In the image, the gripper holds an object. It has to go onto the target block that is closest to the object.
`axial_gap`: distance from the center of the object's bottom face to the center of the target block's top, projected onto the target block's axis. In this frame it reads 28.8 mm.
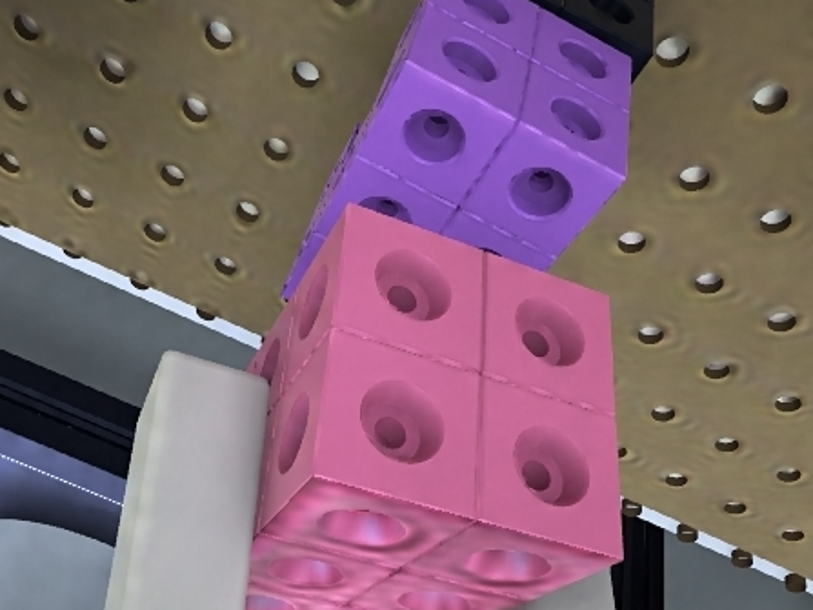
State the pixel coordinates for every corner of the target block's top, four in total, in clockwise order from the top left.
[403, 56], [630, 178], [452, 381], [277, 297]
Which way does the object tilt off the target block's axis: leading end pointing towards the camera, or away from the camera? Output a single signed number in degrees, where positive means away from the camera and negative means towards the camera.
-10
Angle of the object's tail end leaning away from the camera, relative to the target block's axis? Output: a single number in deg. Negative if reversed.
10
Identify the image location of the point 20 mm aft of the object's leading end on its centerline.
[382, 462]
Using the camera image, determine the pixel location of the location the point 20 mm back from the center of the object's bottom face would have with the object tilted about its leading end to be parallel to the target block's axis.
[366, 447]
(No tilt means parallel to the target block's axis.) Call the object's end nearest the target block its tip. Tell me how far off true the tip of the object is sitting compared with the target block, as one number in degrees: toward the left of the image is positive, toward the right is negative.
8°
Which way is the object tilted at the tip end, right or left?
Left
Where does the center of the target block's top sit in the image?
[431, 245]
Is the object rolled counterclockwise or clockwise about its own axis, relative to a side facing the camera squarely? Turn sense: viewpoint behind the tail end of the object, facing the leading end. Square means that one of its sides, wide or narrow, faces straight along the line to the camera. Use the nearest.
Clockwise
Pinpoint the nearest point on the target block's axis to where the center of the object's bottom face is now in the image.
[402, 354]
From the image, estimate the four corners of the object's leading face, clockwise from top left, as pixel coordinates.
[349, 199], [610, 294], [420, 455], [227, 399]
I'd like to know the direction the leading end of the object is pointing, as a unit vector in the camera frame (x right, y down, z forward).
[0.12, -0.87, 0.49]
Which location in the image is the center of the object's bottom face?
[392, 354]
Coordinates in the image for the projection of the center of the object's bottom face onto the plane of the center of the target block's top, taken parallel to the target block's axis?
[422, 245]
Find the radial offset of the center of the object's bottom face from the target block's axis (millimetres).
2
